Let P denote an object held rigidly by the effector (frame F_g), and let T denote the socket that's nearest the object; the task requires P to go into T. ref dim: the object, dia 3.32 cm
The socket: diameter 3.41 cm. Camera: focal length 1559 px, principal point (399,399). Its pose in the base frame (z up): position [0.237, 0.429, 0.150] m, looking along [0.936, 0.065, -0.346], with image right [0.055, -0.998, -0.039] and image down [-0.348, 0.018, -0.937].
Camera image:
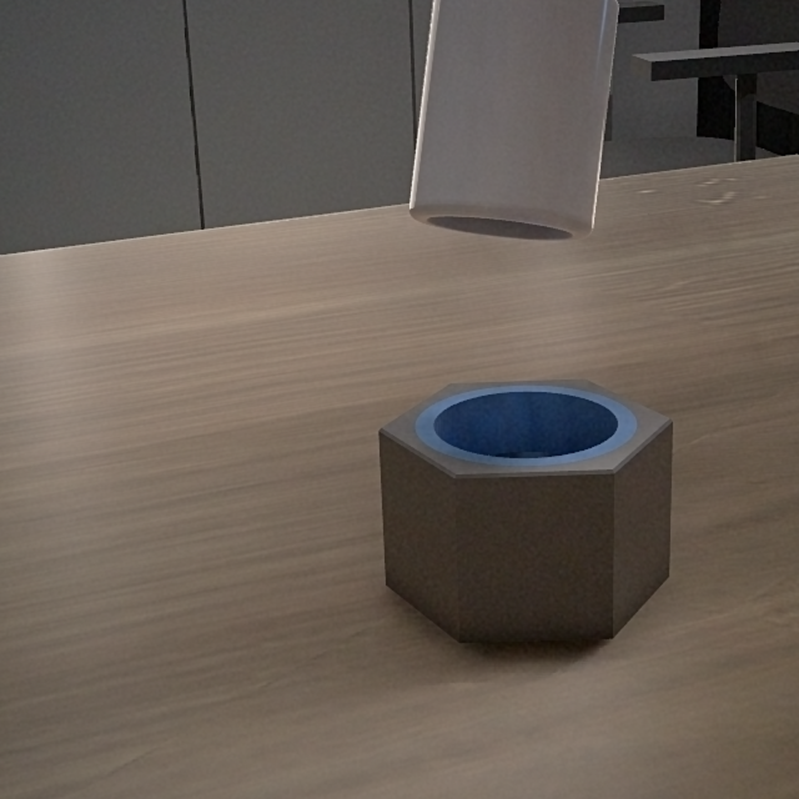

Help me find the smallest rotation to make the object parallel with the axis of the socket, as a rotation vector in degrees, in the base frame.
[-8, -20, 0]
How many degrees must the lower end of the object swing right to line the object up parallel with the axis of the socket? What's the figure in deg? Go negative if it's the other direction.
7
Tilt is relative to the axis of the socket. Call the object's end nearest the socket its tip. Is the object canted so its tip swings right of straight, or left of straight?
Left
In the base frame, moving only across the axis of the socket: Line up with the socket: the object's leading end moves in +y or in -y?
-y
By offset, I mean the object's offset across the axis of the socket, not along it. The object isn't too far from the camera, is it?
Yes, it is.
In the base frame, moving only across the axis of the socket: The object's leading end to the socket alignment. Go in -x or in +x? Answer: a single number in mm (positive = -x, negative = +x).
4
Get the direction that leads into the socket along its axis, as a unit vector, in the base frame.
[0.00, 0.00, -1.00]
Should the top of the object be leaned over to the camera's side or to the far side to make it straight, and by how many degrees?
To the camera's side, 21 degrees.
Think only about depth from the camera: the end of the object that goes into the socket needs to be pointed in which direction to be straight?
Away from the camera
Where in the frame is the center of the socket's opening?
(525,423)
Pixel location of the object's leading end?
(499,228)
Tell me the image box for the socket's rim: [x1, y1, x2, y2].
[433, 391, 617, 458]
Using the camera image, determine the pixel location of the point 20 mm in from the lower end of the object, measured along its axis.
(512,117)
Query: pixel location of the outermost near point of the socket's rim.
(526,458)
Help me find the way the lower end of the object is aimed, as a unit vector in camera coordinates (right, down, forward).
[-0.11, 0.99, 0.00]
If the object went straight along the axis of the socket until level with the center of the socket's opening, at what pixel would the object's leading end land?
(502,416)
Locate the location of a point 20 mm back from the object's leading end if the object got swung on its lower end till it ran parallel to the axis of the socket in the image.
(497,117)
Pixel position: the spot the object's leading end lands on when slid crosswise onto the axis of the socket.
(523,232)
